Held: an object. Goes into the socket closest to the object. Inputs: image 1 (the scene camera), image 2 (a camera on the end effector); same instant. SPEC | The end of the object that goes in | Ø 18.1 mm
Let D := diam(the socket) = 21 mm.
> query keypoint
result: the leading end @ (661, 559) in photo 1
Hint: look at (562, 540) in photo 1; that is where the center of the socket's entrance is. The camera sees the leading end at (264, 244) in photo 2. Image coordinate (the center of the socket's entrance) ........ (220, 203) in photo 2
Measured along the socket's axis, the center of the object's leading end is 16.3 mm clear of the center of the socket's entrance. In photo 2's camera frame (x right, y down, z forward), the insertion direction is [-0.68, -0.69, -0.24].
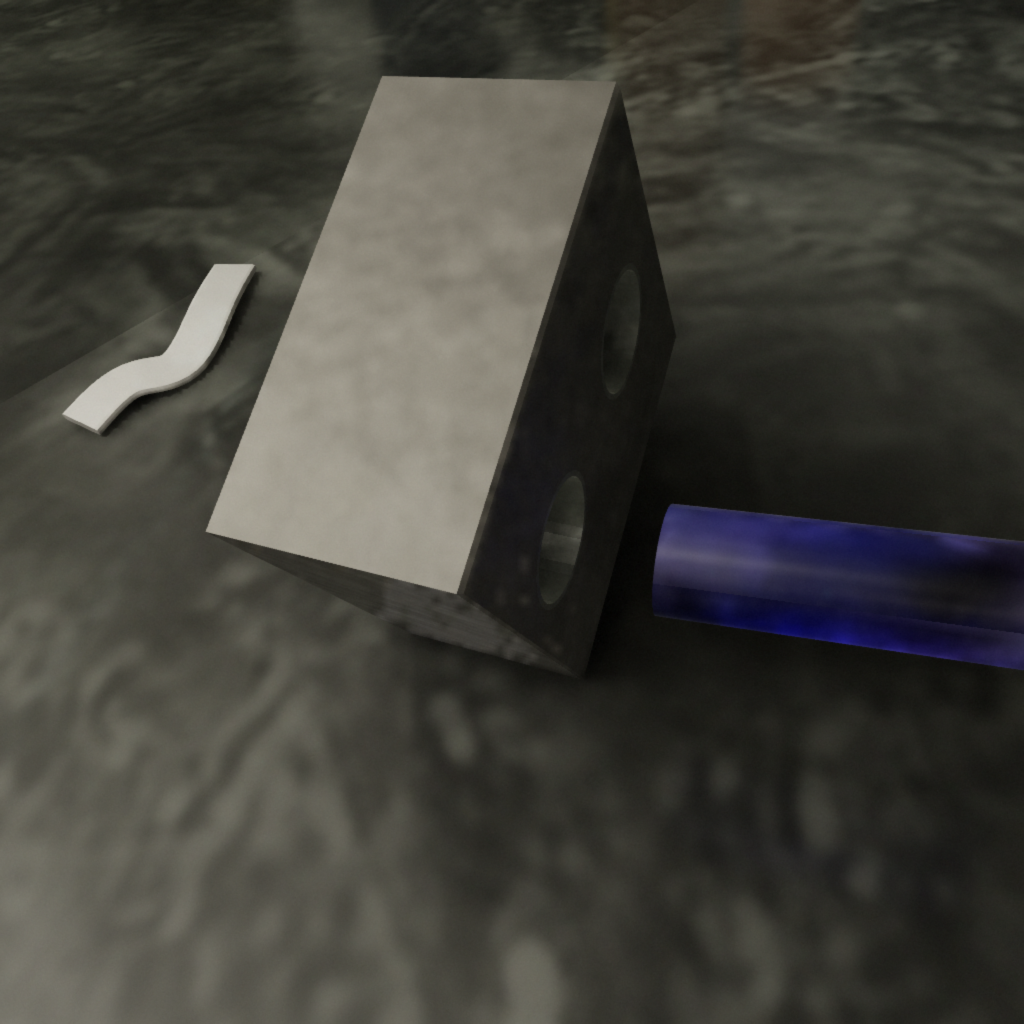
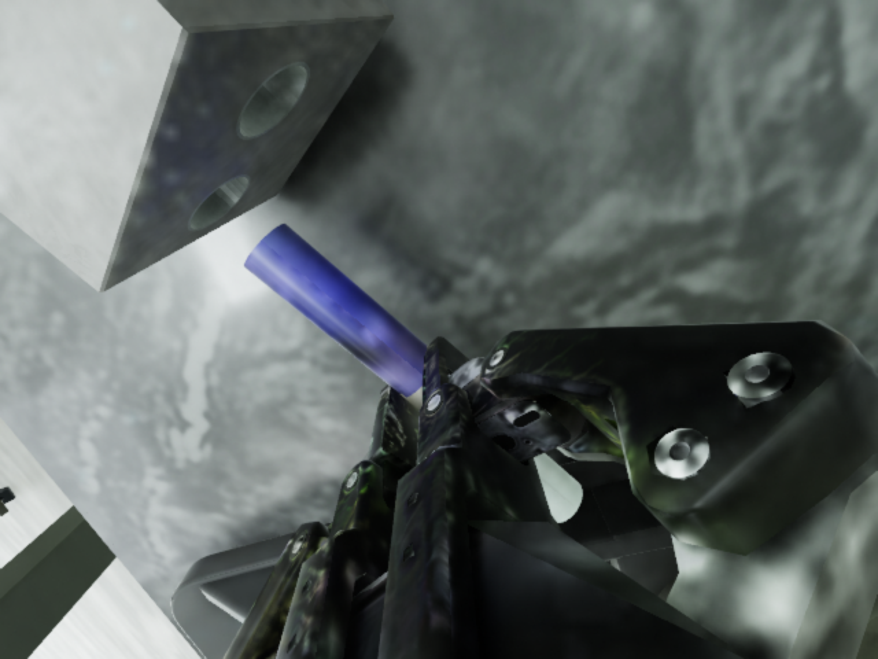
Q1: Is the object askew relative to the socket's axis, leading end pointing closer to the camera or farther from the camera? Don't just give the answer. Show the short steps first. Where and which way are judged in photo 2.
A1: If it were straight, the object would be seen about 80° from end-on
It's seen about 76° from end-on
Its rear end leans 80 - 76 = 4° closer to the camera, so its leading end points farther from the camera
So: farther

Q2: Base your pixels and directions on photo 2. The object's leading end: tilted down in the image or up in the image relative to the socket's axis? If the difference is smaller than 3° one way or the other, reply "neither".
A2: down

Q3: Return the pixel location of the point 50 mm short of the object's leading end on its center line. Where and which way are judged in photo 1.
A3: (1022, 598)

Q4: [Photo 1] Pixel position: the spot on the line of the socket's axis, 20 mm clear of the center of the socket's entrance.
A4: (684, 566)

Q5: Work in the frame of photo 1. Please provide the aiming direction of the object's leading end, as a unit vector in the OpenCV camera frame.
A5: [-0.95, -0.09, 0.31]

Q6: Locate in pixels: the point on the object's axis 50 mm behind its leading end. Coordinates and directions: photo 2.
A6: (393, 349)

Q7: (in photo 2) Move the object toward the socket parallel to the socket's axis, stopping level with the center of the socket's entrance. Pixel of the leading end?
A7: (220, 202)

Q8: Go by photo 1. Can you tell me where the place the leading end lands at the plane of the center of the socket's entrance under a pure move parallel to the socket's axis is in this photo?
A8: (563, 538)
